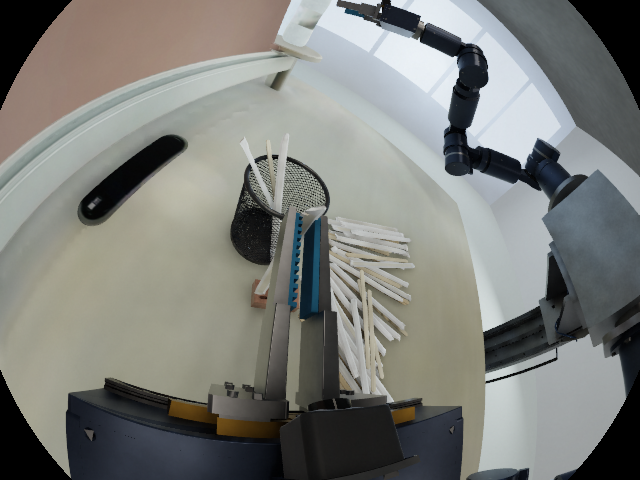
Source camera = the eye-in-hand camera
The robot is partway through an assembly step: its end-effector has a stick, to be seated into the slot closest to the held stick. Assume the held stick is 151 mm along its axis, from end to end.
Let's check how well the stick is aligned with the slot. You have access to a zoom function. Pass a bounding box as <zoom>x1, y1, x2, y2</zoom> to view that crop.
<zoom>210, 250, 310, 350</zoom>
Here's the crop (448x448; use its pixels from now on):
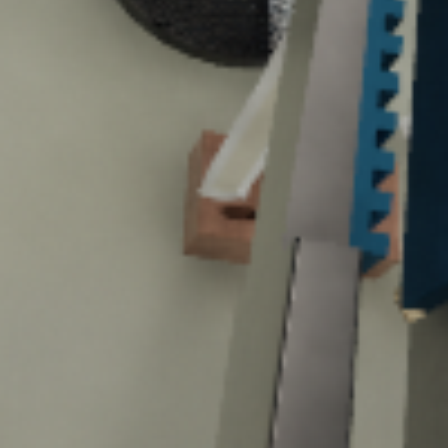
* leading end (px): [220, 195]
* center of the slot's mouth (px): [240, 213]
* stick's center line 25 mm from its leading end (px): [241, 162]
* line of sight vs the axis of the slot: 25.3°
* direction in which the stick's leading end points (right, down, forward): [-0.39, 0.46, 0.80]
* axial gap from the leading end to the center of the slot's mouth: 0.0096 m
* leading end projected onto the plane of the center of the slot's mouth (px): [210, 209]
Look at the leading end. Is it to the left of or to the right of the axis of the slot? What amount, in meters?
0.0071 m left
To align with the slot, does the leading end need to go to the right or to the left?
right
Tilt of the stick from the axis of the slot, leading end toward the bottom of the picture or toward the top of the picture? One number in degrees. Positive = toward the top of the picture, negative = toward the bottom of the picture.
+6.0
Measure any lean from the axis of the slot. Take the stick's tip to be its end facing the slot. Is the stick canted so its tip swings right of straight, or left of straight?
Right
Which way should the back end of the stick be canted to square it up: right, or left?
It should be canted right.
